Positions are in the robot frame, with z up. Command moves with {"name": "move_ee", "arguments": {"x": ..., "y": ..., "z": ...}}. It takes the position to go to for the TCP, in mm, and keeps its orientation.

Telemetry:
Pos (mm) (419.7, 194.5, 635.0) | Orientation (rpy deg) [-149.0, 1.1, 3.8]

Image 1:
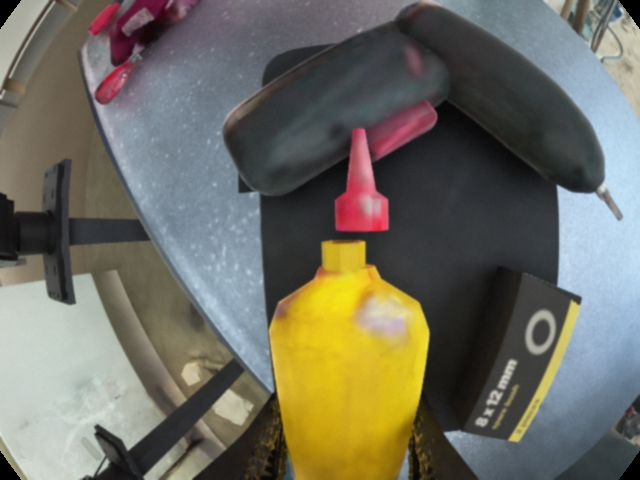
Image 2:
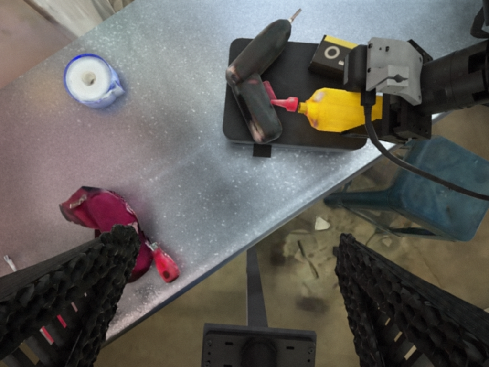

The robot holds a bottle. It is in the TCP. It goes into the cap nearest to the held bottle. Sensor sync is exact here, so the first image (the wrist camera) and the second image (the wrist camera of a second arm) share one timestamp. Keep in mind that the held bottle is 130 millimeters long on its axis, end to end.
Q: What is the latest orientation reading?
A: [-149.0, 1.1, 3.8]
